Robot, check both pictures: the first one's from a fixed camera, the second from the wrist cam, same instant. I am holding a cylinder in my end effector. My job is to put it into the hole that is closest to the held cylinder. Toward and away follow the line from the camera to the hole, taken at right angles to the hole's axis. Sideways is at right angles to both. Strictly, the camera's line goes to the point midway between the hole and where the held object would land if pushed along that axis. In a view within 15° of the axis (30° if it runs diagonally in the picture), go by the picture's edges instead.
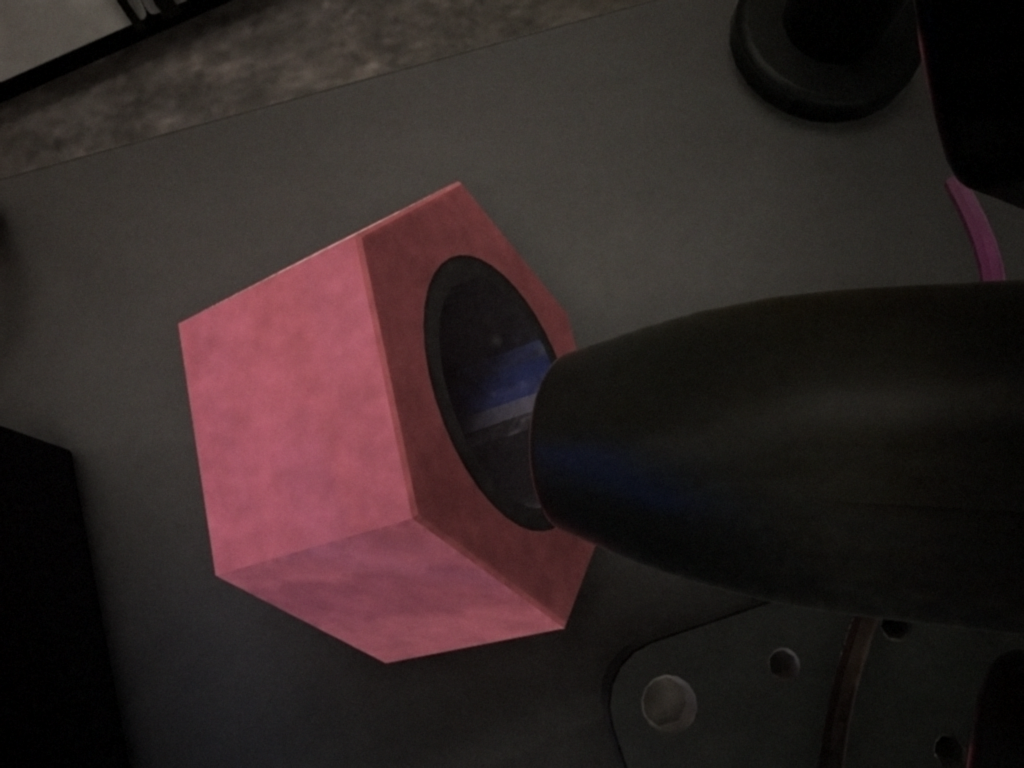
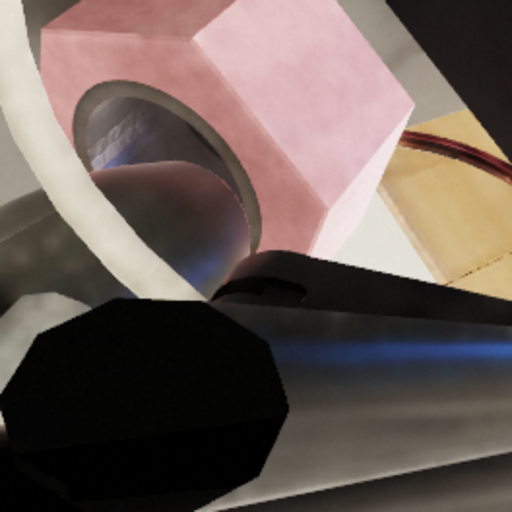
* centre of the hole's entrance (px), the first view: [510, 389]
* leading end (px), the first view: [561, 441]
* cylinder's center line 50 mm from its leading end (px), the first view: [960, 454]
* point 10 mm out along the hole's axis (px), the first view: [562, 371]
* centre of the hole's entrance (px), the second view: [162, 181]
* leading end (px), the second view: [194, 222]
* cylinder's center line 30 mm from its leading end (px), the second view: [95, 296]
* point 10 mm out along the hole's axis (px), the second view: [132, 209]
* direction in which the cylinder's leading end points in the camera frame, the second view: [0.51, -0.30, 0.81]
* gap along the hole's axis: 13.8 mm
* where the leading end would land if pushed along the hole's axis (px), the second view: [235, 179]
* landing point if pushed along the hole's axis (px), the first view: [481, 466]

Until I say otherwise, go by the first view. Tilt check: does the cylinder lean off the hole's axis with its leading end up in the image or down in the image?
up

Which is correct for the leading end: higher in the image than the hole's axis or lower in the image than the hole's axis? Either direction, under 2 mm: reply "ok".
lower

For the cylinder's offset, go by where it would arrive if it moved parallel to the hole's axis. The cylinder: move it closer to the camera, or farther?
Farther

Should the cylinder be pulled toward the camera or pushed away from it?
pushed

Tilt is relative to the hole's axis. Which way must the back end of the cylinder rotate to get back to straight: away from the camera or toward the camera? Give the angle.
Away from the camera, 2°

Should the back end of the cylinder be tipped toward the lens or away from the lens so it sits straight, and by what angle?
Away from the lens, 2°

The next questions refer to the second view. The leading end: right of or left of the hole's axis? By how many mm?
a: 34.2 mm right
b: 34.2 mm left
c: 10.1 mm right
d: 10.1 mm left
c

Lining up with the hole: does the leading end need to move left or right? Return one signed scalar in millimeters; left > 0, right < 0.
+10.1
